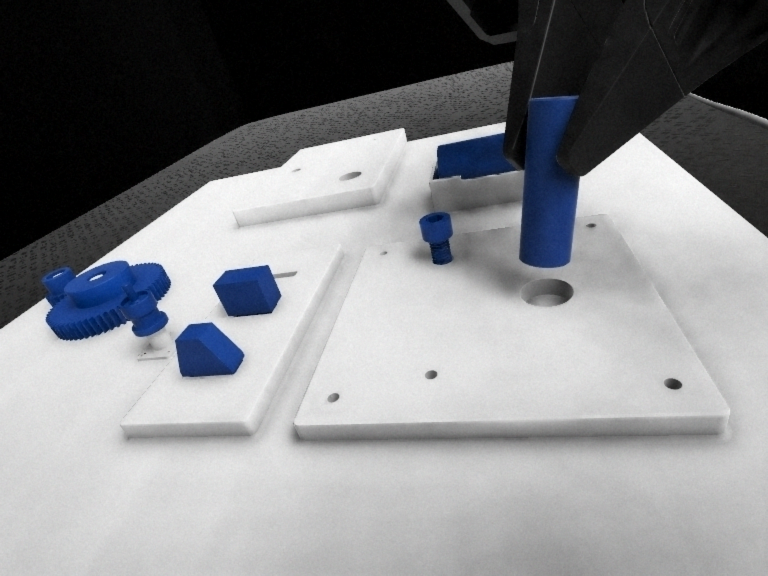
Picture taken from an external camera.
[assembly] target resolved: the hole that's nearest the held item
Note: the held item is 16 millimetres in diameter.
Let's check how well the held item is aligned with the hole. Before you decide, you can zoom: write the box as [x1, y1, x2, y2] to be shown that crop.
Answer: [410, 80, 750, 420]
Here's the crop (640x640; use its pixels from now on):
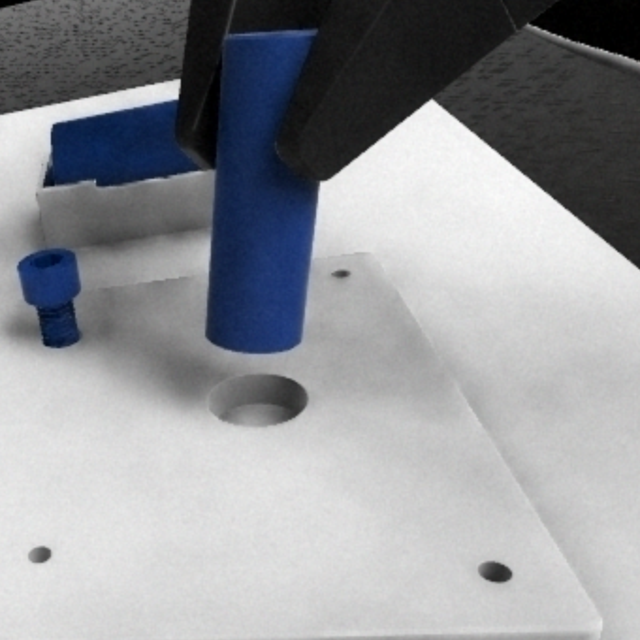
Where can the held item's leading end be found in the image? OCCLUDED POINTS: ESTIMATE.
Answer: (252, 338)
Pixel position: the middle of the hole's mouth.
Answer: (256, 398)
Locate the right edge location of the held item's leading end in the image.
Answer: (301, 340)
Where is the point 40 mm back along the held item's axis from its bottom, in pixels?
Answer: (274, 97)
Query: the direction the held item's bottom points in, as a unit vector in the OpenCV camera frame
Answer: [0.06, 0.91, 0.40]
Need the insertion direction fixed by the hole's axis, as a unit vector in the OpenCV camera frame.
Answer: [0.23, 0.83, 0.51]
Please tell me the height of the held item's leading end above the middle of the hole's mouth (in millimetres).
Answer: 13.1 mm
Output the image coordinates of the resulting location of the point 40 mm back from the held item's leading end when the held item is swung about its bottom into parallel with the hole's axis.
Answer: (240, 109)
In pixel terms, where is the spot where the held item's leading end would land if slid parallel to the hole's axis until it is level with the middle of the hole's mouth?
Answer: (255, 400)
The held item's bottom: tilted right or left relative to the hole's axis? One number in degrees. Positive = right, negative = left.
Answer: -7
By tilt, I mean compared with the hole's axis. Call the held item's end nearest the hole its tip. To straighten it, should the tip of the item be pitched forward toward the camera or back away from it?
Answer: The tip should be pitched back away from the camera.
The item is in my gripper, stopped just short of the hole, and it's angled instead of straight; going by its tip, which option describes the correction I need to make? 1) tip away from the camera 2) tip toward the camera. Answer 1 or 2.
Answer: 1
